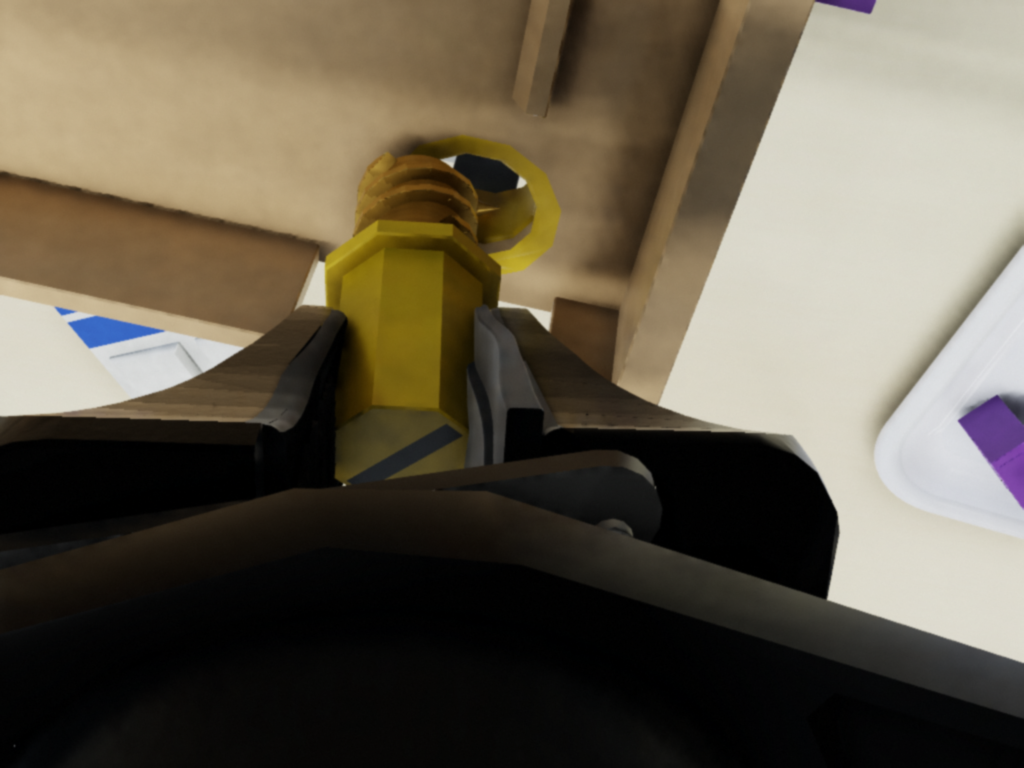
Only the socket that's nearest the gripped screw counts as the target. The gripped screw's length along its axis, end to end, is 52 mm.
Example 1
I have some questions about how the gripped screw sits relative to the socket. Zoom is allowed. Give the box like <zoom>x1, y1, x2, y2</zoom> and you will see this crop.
<zoom>180, 90, 700, 610</zoom>
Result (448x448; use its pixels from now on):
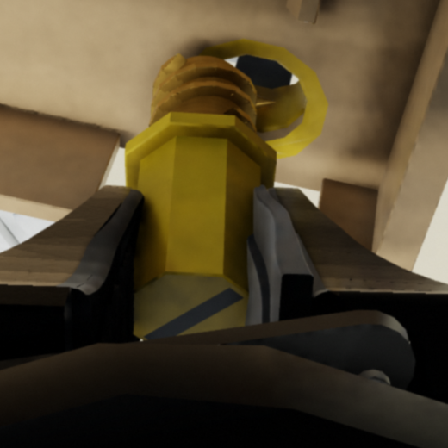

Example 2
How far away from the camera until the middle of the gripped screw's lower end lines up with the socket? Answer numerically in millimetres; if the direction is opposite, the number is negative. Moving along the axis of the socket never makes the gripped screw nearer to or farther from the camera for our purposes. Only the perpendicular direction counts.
3.4

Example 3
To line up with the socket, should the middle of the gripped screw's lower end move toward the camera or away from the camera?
away

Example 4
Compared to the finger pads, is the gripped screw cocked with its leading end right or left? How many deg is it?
right, 1°

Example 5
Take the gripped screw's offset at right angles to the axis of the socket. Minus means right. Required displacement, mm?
-9.0 mm

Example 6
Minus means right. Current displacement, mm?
9.0 mm

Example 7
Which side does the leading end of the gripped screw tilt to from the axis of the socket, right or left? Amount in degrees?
left, 9°

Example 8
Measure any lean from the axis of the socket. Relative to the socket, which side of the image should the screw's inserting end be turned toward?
Right

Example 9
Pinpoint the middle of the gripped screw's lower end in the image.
(205, 86)

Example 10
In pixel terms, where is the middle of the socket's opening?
(252, 103)

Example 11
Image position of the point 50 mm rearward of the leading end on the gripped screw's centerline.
(193, 305)

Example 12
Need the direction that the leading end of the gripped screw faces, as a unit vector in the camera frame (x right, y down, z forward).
[-0.02, -0.74, 0.67]

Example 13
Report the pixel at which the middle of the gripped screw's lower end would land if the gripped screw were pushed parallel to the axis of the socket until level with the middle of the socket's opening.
(209, 74)
